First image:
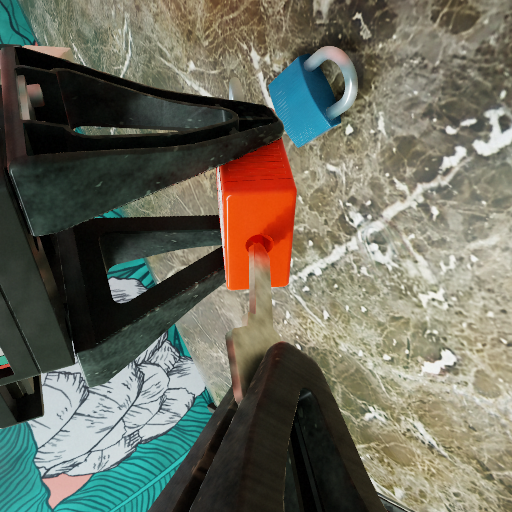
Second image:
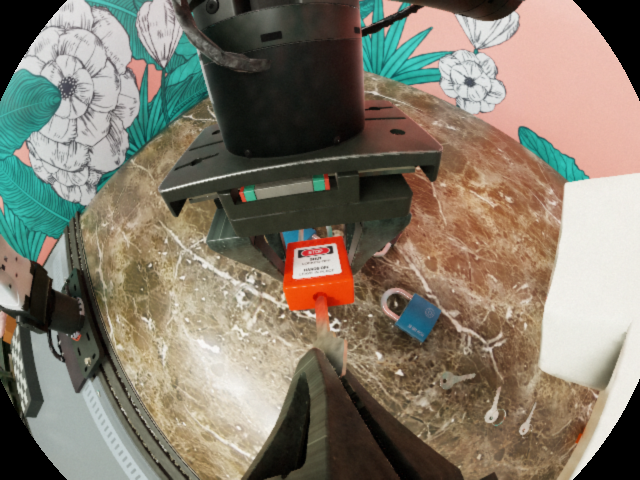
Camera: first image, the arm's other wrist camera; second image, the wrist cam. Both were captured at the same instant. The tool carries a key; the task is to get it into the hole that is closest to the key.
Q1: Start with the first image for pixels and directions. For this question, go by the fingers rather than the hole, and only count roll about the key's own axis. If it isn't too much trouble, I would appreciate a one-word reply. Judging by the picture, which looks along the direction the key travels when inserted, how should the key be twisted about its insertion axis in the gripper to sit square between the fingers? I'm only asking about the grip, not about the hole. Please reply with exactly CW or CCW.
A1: CCW
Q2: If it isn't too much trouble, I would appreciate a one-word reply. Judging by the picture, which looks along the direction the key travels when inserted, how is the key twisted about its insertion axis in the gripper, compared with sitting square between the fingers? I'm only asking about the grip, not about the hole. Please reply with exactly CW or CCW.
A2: CW
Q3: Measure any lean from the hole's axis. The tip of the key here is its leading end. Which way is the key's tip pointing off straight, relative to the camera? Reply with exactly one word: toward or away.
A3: away
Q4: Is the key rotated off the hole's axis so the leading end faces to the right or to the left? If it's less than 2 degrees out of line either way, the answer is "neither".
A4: right
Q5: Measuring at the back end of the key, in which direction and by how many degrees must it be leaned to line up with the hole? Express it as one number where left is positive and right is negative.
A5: -6°
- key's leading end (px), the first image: [259, 246]
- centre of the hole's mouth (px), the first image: [259, 244]
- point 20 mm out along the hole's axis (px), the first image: [268, 295]
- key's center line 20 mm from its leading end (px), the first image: [260, 297]
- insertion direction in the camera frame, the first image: [-0.11, -0.69, 0.72]
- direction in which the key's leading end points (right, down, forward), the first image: [-0.01, -0.68, 0.73]
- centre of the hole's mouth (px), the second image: [320, 296]
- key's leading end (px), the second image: [320, 297]
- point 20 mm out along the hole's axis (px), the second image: [322, 324]
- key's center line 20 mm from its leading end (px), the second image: [322, 323]
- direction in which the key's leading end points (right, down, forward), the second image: [-0.06, -0.45, 0.89]
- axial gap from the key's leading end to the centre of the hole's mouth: 0.7 mm
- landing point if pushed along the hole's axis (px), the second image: [320, 296]
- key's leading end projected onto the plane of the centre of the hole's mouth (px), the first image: [258, 244]
